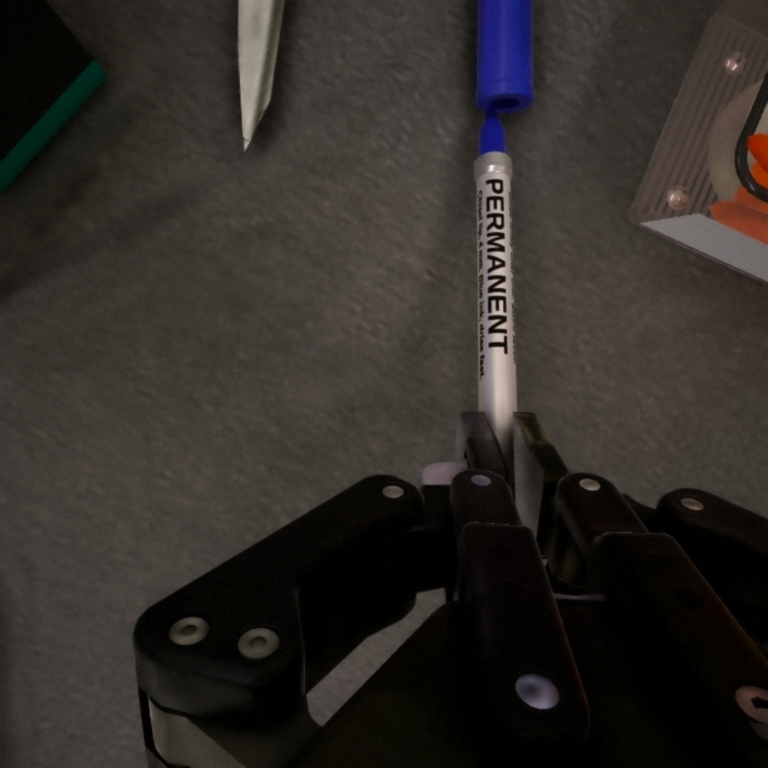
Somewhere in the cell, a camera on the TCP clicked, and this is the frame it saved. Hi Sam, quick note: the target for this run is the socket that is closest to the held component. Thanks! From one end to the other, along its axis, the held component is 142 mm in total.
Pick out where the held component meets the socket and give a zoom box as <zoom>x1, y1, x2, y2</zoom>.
<zoom>410, 50, 560, 200</zoom>
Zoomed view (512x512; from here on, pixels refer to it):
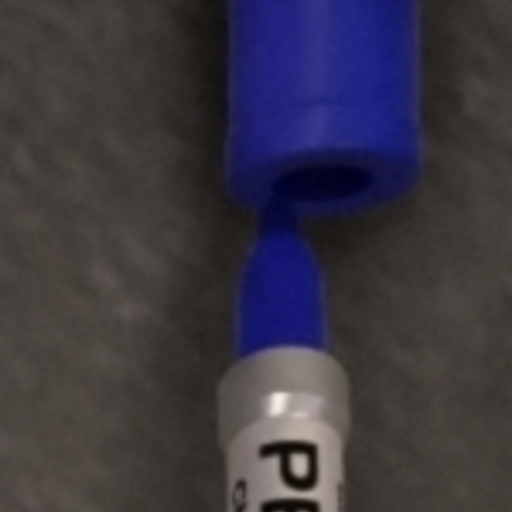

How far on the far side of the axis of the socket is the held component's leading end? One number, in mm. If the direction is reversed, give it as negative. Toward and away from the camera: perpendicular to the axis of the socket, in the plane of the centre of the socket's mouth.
-4.0

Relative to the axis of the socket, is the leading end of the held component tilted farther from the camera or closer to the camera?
farther

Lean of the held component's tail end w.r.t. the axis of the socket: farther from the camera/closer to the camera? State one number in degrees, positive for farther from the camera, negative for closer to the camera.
-24

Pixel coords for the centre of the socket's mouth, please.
[322, 184]

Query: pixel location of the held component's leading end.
[278, 195]

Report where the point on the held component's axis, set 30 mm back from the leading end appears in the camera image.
[283, 453]

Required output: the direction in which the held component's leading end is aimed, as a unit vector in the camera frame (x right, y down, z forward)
[0.04, -0.95, 0.32]

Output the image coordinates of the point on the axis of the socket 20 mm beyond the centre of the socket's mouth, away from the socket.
[320, 391]

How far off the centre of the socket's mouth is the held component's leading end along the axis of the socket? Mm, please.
2.1 mm

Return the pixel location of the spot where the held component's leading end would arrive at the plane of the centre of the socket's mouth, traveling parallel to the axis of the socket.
[278, 172]
